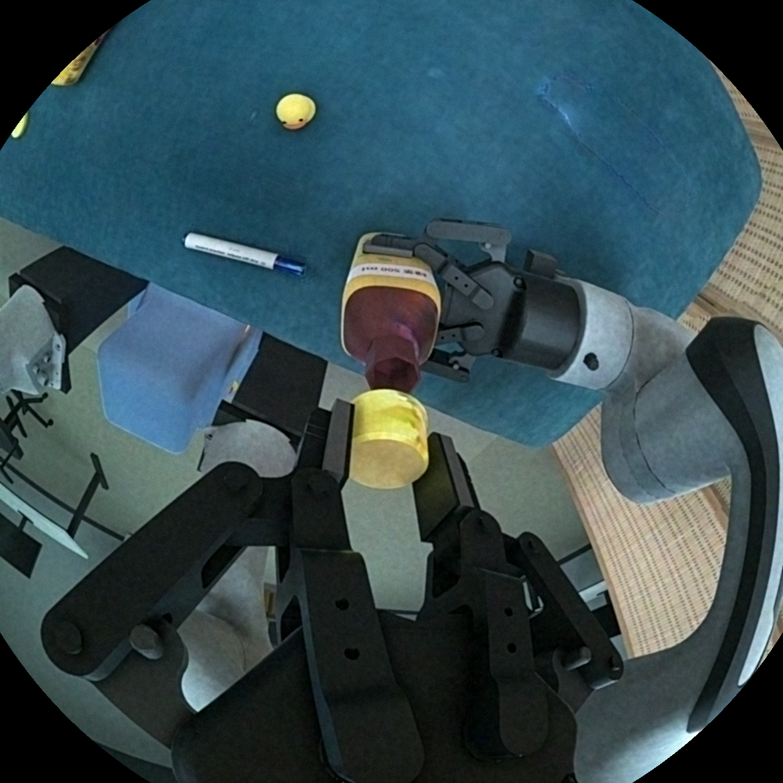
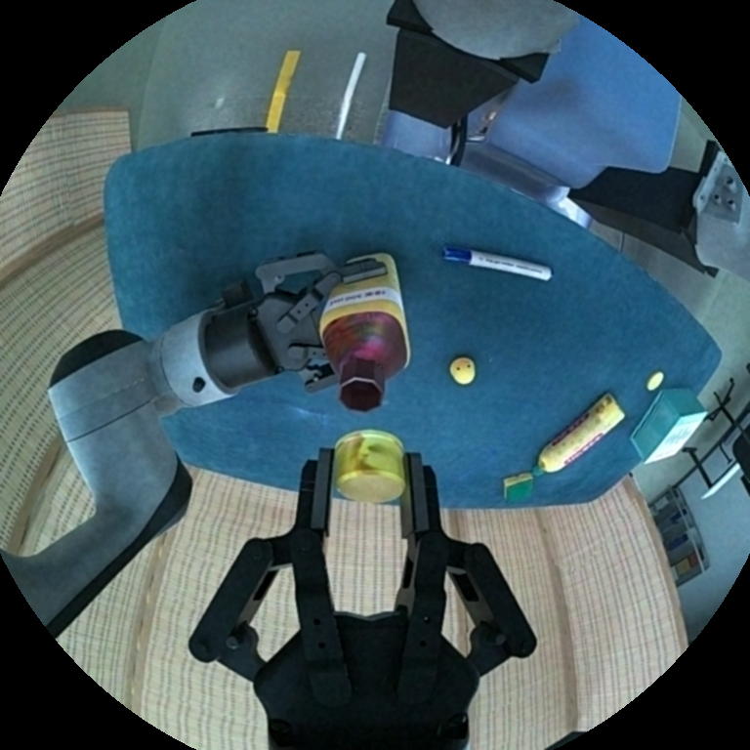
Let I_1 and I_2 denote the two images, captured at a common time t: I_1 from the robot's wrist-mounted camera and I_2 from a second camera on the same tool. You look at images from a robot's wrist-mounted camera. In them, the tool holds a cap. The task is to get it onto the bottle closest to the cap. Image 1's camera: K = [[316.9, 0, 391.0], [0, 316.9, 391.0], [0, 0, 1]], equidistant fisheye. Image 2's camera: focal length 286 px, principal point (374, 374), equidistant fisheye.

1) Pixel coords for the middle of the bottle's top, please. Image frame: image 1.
(393, 378)

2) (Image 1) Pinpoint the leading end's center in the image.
(385, 421)

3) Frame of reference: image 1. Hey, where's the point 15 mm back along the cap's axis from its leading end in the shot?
(384, 450)

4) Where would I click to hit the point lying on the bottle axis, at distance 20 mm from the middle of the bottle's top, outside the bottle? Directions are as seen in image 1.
(395, 405)

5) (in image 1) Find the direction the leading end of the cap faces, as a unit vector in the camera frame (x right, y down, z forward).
[0.00, -0.61, 0.79]

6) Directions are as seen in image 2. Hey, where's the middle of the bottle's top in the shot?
(360, 396)

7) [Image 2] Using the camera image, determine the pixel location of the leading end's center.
(369, 449)

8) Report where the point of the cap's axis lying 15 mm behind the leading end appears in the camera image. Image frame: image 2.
(369, 475)

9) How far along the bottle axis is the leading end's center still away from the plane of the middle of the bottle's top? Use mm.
34.9 mm

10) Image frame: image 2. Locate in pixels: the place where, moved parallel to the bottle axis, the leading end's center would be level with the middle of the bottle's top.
(371, 401)

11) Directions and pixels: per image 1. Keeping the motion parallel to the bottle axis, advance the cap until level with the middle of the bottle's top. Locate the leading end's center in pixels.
(384, 369)

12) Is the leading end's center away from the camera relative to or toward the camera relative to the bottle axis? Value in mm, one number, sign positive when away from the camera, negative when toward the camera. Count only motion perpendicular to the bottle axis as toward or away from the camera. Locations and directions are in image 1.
-5.5

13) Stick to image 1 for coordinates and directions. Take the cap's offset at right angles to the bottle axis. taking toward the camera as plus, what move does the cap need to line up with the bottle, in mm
-5.5 mm
